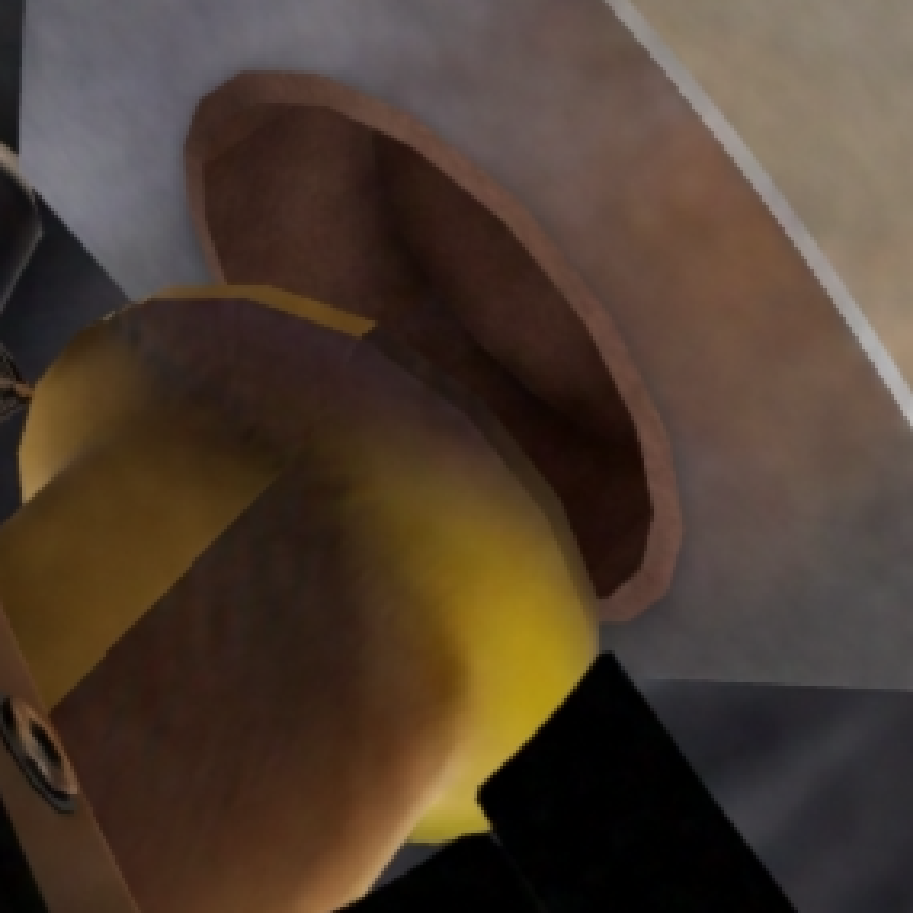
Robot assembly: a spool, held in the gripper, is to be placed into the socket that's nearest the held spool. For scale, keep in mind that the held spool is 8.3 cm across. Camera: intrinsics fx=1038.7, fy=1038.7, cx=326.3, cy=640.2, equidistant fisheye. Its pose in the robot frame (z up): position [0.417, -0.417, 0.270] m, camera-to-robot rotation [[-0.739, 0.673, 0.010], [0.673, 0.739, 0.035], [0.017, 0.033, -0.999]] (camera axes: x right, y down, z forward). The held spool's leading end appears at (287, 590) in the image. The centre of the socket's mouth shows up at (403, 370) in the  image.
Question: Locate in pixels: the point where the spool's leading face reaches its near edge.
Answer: (493, 410)

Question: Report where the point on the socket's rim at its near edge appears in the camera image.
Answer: (527, 246)

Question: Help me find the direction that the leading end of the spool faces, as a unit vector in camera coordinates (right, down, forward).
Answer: [0.48, -0.59, 0.65]

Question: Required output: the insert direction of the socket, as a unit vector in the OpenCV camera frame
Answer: [0.72, -0.66, 0.21]

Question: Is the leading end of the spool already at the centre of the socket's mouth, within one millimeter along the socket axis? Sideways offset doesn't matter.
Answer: No

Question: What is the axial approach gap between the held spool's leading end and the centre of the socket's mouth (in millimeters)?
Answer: 33.2

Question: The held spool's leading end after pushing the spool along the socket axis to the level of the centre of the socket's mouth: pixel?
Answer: (461, 434)

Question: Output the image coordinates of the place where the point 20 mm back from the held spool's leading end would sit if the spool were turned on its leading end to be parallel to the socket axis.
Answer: (172, 695)

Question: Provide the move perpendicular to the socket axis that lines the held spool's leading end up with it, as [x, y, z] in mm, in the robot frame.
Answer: [-0.1, -11.9, 0.3]

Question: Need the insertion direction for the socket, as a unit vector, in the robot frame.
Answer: [-0.98, 0.00, -0.22]

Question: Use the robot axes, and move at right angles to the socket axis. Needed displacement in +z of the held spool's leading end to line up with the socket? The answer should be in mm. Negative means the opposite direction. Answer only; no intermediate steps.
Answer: 0.3

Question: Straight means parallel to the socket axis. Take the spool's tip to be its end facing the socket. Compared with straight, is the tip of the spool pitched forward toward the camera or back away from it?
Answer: The tip is pitched back away from the camera.

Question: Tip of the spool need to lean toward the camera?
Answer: Yes

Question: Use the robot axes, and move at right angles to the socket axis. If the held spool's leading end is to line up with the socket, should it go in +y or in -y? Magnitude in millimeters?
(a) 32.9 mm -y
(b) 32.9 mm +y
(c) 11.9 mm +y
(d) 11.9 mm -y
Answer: d
